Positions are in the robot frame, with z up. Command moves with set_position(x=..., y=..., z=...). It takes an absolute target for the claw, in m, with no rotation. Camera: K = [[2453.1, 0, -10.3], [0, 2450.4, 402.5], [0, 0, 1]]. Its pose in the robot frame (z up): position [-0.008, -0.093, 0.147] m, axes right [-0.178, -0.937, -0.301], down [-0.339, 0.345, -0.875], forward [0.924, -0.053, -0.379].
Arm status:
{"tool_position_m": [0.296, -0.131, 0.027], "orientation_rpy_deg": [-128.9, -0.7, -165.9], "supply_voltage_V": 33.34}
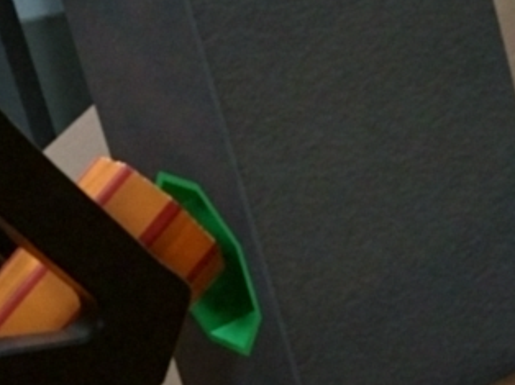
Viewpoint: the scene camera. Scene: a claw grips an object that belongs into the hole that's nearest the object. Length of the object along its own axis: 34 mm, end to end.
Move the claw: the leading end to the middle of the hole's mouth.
set_position(x=0.300, y=-0.135, z=0.016)

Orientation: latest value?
[-128.9, -0.7, -165.9]
